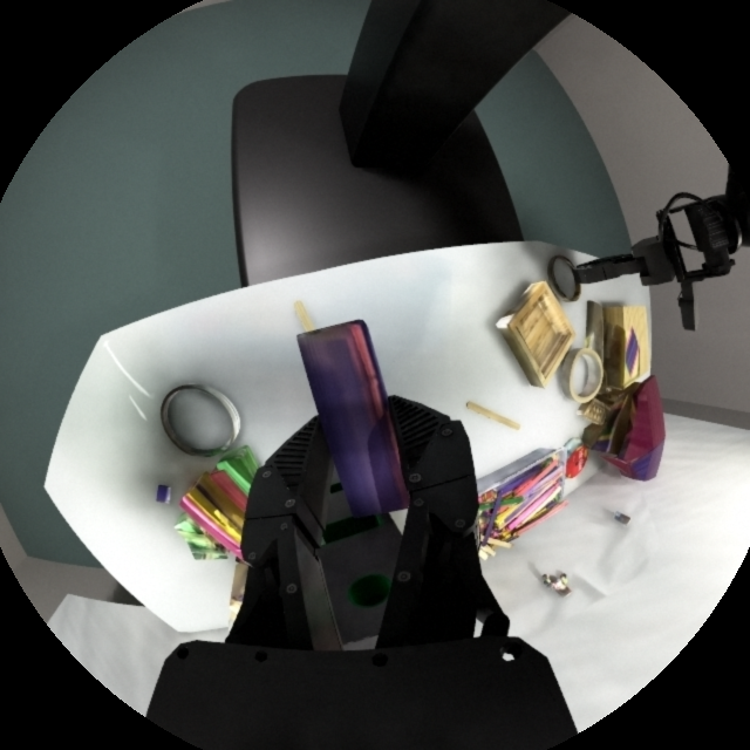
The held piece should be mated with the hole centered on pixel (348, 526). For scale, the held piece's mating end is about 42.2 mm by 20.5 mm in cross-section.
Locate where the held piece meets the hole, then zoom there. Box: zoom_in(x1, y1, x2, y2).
zoom_in(230, 250, 600, 620)
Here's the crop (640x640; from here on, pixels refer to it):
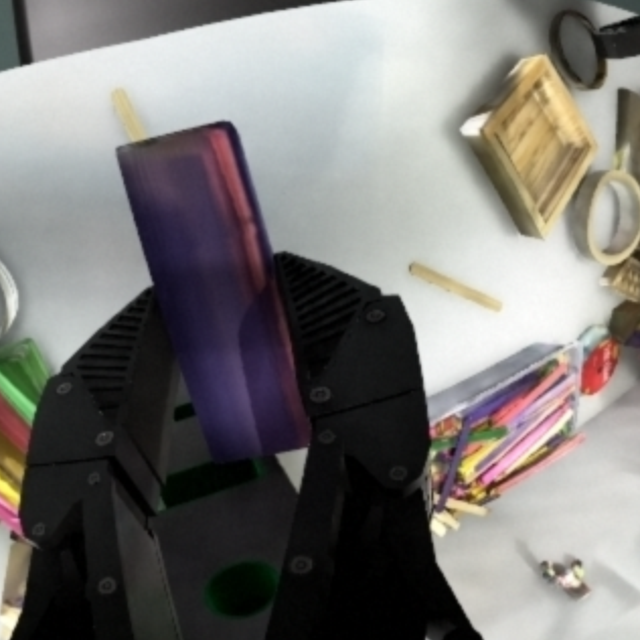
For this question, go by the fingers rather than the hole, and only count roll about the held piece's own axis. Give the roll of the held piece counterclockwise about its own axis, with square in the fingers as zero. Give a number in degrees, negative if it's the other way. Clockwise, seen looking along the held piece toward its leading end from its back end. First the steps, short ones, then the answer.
Across its leading end, its midline runs from [217, 451] to [320, 431]
Square in the fingers, that would run from [217, 451] to [320, 431]
So it's rolled about 0°
Answer: 0
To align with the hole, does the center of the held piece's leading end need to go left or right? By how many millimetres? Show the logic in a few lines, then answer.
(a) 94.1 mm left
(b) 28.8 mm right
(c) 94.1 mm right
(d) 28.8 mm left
Leading end at [268, 442], hole at [205, 479]
Gap along the axis ≈ 9.4 mm
Pushed straight in, it lands at [274, 460]
Its miss has a component of 71.7 px right
Scale that way ≈ 2.49 px/mm
Offset = 71.7 / 2.49 = 28.8 mm
Answer: d
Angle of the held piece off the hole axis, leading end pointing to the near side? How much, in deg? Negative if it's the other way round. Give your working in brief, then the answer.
Leading end at [268, 442]
50 mm back along its center line: [235, 335]
If it were straight, that would be at [232, 331]
The difference has a component of 4.8 px to the near side
At about 1.06 px/mm, that's 4.8 / 1.06 = 4.5 mm
Its back end leans asin(4.5 / 50) = 5° that way, so its leading end points to the far side
Answer: -5
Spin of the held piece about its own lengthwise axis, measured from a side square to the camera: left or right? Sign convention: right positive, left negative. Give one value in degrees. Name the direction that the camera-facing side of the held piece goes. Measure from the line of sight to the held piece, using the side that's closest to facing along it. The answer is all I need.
-9
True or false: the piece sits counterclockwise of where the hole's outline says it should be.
False.
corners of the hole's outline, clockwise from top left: [152, 480], [248, 448], [262, 475], [157, 511]
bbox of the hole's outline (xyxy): [152, 448, 262, 511]
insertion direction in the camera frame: [0.26, 0.95, 0.15]
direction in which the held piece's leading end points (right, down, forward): [0.24, 0.94, 0.24]
